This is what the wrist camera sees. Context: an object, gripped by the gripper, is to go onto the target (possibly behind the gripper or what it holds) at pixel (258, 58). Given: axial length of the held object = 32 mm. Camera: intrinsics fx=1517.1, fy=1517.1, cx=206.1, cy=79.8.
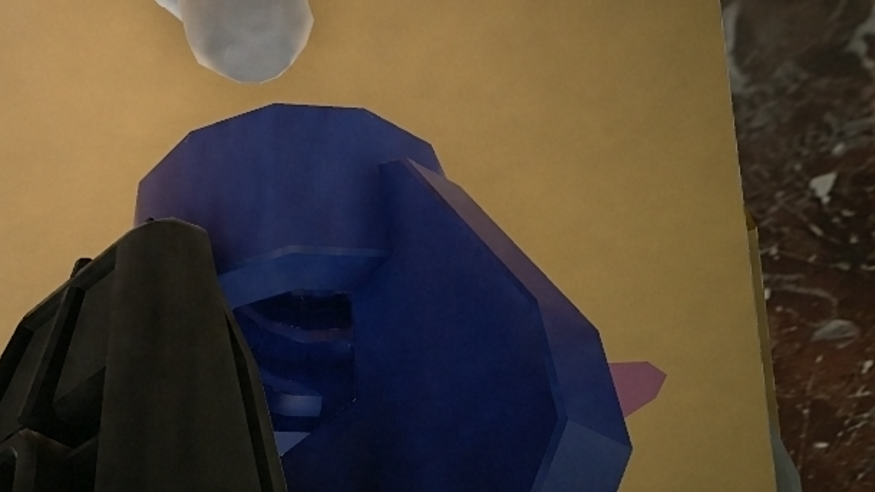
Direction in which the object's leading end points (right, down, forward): [-0.04, -0.68, 0.73]
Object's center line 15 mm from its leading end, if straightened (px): x=343, y=401

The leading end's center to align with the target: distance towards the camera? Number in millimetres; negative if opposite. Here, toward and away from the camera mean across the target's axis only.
3.0

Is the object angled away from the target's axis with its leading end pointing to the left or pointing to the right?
Right

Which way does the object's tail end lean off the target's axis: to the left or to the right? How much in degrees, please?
Left, 7 degrees
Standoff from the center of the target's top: 12.1 mm

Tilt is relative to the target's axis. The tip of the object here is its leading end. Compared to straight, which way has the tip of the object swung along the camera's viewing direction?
Away from the camera

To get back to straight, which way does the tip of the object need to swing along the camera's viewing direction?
Toward the camera
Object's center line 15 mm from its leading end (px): x=313, y=401
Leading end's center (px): x=291, y=213
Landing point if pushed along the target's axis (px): x=257, y=89
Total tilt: 7 degrees
